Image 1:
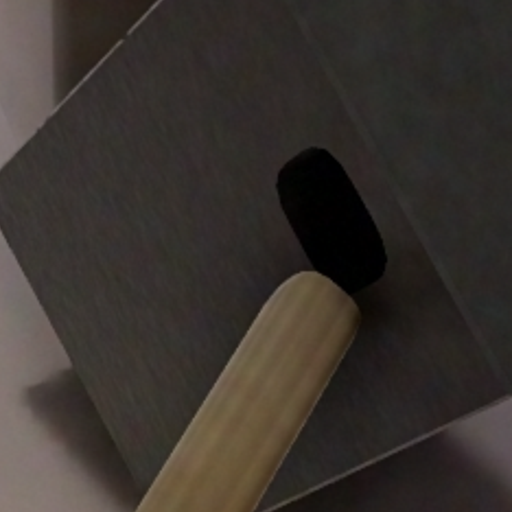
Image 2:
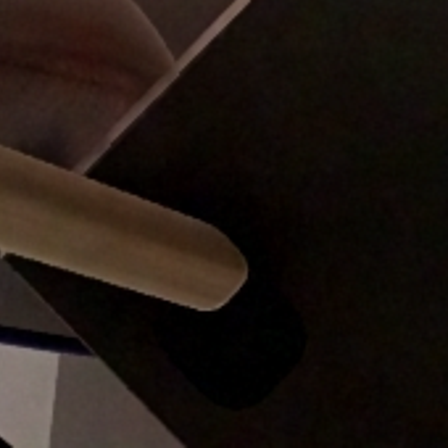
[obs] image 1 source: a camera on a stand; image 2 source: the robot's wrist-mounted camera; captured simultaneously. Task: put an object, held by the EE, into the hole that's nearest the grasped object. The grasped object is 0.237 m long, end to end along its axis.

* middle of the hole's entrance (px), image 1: [330, 222]
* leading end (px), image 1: [323, 297]
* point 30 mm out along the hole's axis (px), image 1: [17, 381]
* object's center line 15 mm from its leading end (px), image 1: [244, 429]
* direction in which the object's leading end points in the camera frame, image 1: [0.44, -0.62, 0.65]
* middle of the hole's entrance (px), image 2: [230, 331]
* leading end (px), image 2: [212, 269]
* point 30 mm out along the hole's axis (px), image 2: [265, 359]
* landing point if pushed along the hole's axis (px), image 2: [210, 268]
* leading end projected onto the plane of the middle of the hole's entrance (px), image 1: [345, 285]
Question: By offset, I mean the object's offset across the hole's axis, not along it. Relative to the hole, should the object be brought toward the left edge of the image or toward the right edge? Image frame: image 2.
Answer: It should be brought toward the right edge.
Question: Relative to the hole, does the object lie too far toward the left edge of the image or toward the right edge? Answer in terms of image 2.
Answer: It lies too far toward the left edge.
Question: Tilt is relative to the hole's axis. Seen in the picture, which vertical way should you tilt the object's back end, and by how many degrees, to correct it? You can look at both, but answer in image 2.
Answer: Down, 9°
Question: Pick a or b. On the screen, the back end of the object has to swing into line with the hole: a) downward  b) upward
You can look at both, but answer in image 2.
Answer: a
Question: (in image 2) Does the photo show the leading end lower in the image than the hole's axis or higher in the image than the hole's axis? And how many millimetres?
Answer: higher, 5.6 mm
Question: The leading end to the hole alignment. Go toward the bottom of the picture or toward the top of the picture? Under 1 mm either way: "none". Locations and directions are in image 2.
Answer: down
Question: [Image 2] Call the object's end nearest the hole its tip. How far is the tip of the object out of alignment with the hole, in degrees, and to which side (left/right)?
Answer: 25 degrees, right
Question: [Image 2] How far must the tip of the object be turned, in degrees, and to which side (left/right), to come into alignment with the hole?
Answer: 25 degrees, left
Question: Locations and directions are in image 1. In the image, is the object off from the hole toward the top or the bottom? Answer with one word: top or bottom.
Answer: bottom
